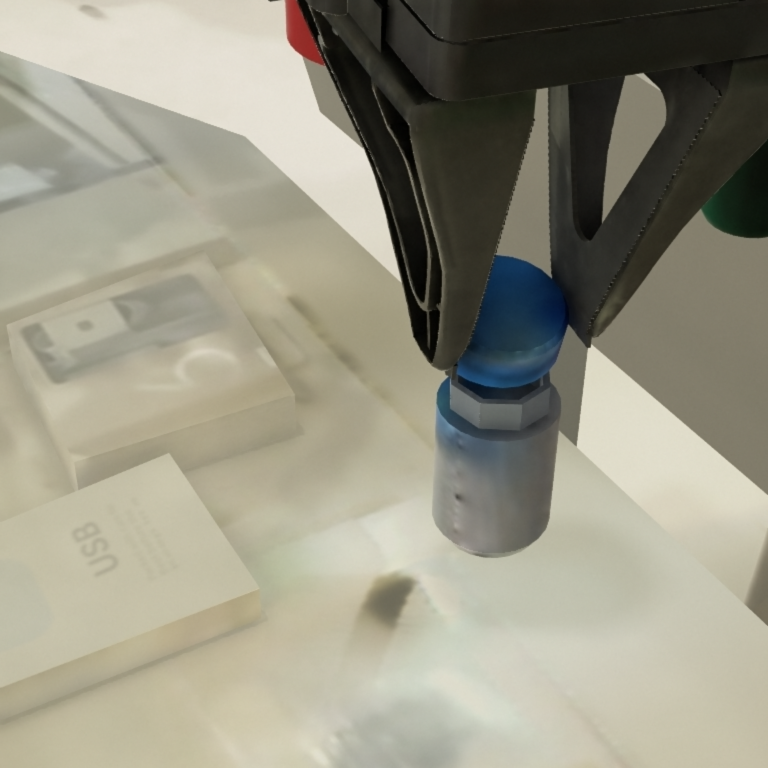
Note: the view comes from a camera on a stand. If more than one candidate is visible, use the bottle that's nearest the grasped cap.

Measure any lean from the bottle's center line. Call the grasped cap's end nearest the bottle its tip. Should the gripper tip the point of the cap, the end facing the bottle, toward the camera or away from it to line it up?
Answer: Toward the camera
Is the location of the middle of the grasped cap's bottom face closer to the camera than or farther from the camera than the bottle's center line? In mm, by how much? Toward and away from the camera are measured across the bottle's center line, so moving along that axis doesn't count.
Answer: 2.9 mm farther
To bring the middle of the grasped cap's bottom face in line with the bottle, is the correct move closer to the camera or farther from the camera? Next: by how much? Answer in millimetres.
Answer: 2.9 mm closer
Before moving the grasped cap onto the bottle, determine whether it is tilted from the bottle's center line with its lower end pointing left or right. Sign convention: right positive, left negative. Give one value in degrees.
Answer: -7
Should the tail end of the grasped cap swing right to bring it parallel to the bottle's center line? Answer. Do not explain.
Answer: no
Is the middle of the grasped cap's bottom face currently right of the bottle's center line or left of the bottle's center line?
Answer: left
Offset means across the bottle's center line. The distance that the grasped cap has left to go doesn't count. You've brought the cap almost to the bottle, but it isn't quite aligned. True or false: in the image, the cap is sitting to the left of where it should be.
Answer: True
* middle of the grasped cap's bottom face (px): (495,334)
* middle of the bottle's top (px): (500,372)
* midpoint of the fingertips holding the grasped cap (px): (508,334)
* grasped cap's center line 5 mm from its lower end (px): (499,318)
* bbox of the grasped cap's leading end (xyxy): [429, 284, 560, 387]
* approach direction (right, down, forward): [-0.01, 0.78, 0.63]
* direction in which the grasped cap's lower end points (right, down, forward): [-0.11, 0.60, 0.79]
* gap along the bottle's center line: 7.0 mm
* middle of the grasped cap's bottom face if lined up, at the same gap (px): (502,344)
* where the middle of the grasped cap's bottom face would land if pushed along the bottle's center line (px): (493,362)
